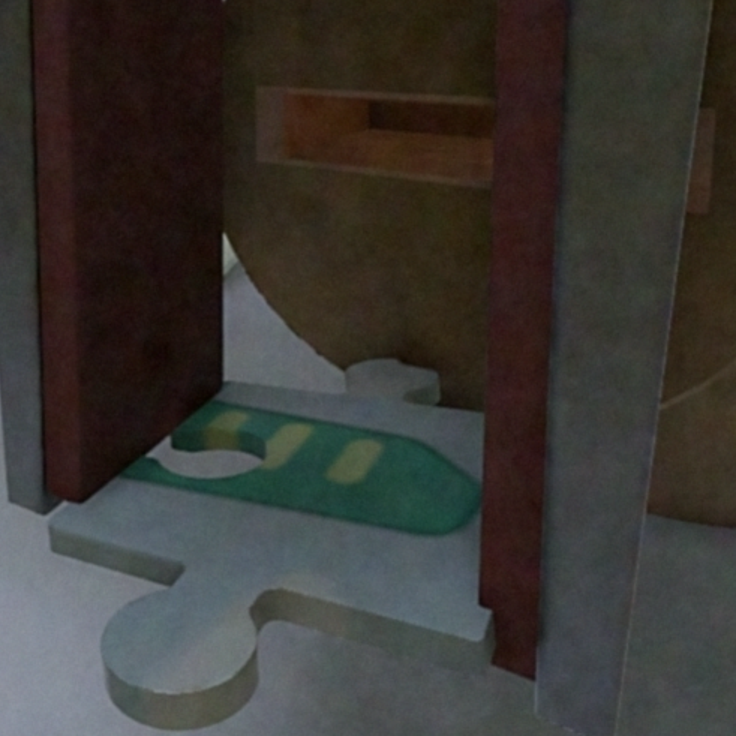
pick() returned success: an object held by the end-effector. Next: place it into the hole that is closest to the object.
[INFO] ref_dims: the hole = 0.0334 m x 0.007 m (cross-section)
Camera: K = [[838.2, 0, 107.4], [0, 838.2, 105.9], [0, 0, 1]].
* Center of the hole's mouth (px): (447, 139)
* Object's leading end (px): (403, 369)
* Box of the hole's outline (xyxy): [283, 93, 665, 200]
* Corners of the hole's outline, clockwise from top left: (283, 93), (665, 114), (660, 200), (283, 158)
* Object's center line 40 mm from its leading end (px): (220, 602)
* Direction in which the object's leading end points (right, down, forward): [0.56, -0.08, 0.82]
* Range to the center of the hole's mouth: 8.4 cm
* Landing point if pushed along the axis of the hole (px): (404, 367)
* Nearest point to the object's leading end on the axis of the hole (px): (446, 140)
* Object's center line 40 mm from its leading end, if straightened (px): (169, 600)

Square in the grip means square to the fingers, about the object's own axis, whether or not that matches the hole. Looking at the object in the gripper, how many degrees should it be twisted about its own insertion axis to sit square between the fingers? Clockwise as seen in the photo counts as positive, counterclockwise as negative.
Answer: 7°

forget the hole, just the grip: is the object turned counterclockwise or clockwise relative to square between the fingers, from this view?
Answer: counterclockwise

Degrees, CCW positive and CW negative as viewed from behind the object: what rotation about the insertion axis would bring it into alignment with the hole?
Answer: -7°

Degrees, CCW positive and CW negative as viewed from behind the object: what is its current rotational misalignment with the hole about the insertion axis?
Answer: 7°

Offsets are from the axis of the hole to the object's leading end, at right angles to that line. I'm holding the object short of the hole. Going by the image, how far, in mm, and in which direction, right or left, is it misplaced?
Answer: 2.7 mm, left

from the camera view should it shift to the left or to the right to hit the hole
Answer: to the right

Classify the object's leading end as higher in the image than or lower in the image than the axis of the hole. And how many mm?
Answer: Lower, 23.1 mm

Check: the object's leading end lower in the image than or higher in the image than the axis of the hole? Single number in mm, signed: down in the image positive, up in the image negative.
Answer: 23.1

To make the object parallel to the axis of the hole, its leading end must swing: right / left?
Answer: Right

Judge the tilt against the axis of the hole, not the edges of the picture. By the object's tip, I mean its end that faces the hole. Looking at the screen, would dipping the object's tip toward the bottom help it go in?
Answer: No
